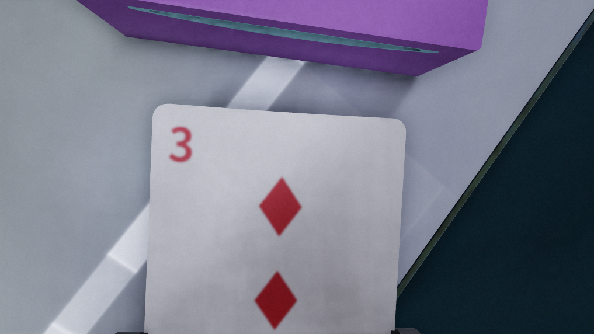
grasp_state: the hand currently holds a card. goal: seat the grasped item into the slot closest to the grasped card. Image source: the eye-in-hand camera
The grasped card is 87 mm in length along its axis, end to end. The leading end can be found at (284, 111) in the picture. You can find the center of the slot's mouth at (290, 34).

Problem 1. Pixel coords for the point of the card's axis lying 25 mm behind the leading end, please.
(279, 220)

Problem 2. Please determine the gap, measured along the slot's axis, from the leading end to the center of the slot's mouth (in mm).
17 mm

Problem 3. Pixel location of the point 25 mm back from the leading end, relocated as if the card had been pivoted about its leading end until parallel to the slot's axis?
(273, 219)

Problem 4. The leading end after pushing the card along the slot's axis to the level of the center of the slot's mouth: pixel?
(292, 34)

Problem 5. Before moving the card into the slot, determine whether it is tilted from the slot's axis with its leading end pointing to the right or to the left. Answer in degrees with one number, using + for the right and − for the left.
-3

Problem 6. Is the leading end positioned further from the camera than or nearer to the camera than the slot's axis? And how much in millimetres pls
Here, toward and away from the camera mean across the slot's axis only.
0 mm

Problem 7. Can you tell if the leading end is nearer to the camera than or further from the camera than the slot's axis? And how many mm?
0 mm

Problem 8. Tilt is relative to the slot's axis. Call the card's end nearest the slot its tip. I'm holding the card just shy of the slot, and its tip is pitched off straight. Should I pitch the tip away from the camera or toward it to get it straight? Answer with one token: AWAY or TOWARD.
TOWARD

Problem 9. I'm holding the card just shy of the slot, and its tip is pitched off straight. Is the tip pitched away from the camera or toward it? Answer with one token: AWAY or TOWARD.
AWAY
